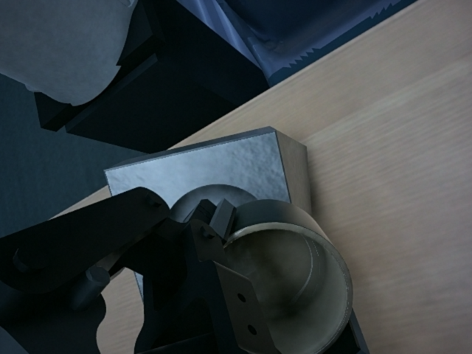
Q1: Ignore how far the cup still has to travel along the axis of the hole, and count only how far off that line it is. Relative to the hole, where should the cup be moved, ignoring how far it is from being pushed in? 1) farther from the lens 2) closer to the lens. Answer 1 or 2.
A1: 2
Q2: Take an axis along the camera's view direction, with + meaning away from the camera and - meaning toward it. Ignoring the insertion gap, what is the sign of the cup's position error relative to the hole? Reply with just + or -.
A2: +
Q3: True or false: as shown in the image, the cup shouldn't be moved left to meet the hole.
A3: False
